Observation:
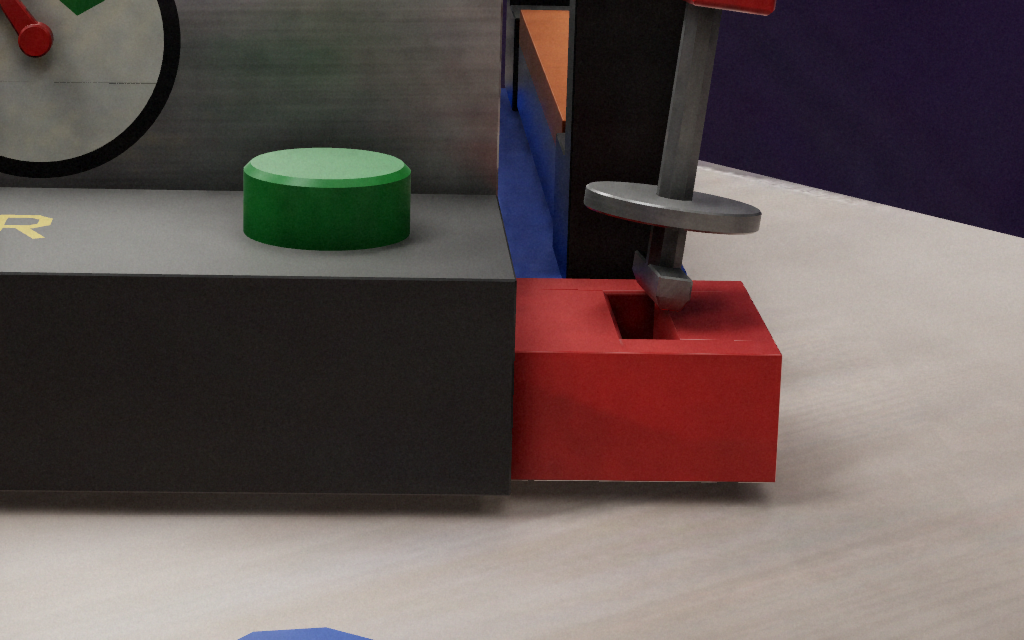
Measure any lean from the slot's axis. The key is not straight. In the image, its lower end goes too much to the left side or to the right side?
left
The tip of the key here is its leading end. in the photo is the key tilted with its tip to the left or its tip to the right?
left
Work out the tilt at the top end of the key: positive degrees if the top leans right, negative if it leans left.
+6.4°
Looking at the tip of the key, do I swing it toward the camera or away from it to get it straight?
Away
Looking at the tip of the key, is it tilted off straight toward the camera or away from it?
Toward
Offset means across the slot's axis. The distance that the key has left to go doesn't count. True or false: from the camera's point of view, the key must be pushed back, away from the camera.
False
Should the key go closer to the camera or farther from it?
Closer
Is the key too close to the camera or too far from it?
Too far
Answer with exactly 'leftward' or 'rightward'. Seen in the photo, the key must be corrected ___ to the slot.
leftward
